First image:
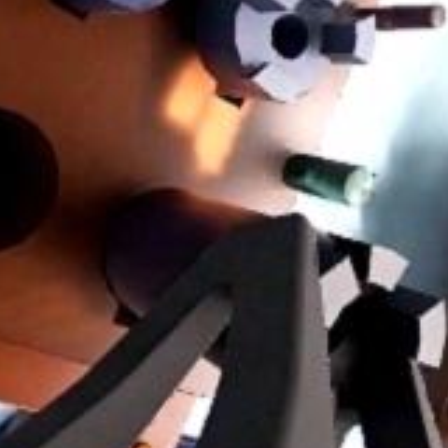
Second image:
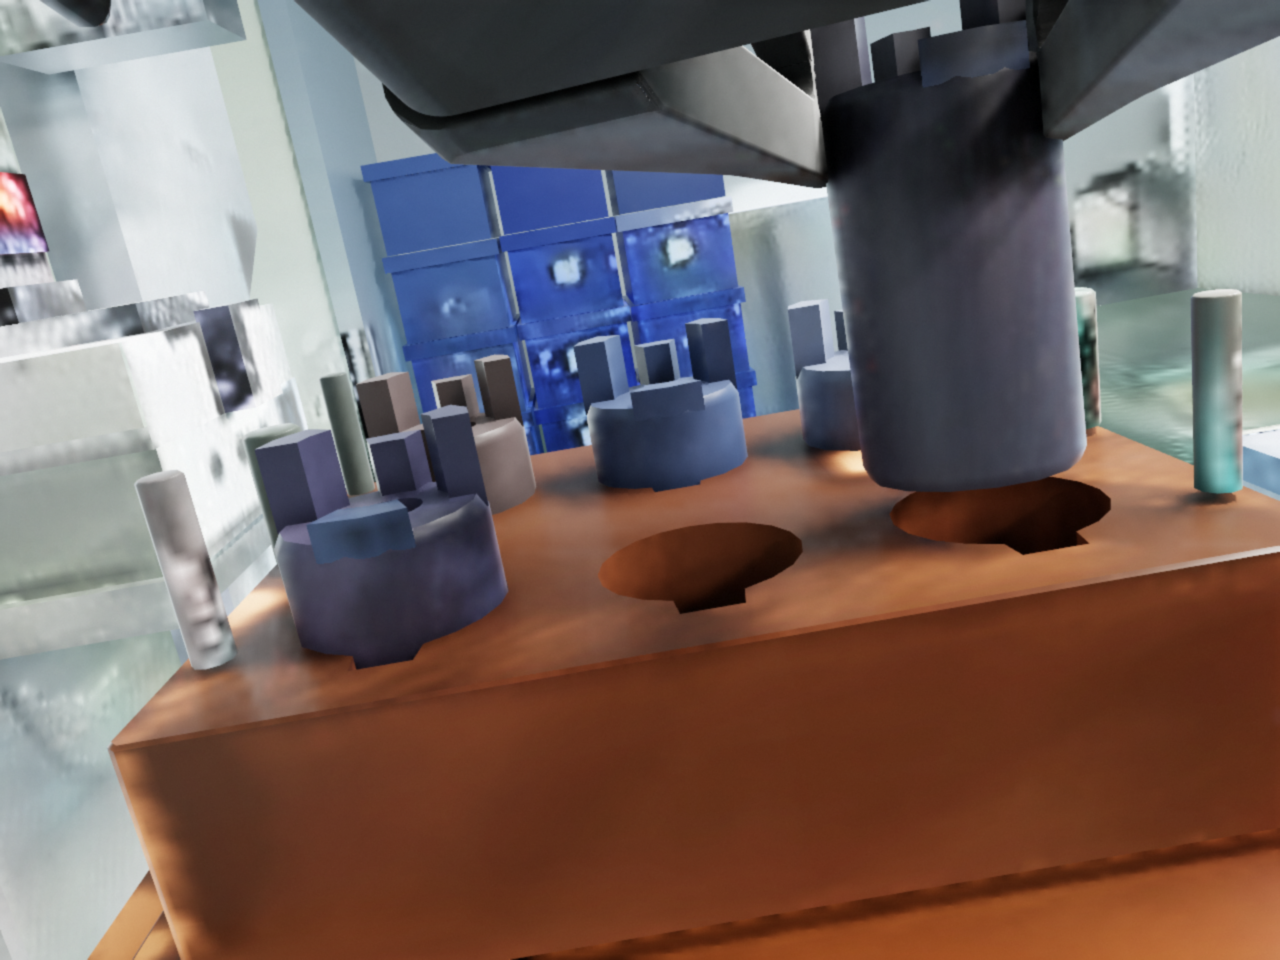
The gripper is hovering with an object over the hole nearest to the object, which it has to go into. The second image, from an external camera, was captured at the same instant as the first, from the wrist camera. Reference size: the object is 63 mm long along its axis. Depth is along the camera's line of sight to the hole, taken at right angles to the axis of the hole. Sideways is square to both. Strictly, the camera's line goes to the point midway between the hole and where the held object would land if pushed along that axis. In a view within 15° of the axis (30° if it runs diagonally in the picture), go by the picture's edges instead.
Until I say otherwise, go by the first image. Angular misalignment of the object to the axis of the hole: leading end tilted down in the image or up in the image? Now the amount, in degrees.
down, 2°

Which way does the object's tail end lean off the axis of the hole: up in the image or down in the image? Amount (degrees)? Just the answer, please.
up, 2°

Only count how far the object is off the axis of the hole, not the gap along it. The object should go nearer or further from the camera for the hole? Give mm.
Further, 3.5 mm.

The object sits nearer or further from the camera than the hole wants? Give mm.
Nearer, 3.5 mm.
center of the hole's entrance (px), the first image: [159, 260]
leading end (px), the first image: [165, 252]
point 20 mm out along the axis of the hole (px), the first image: [203, 286]
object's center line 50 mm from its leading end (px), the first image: [314, 321]
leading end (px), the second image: [972, 464]
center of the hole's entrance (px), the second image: [1005, 510]
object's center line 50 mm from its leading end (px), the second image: [932, 91]
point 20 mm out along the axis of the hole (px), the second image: [995, 369]
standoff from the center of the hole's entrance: 6.6 mm
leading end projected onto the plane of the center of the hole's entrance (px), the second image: [975, 508]
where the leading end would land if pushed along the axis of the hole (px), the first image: [152, 245]
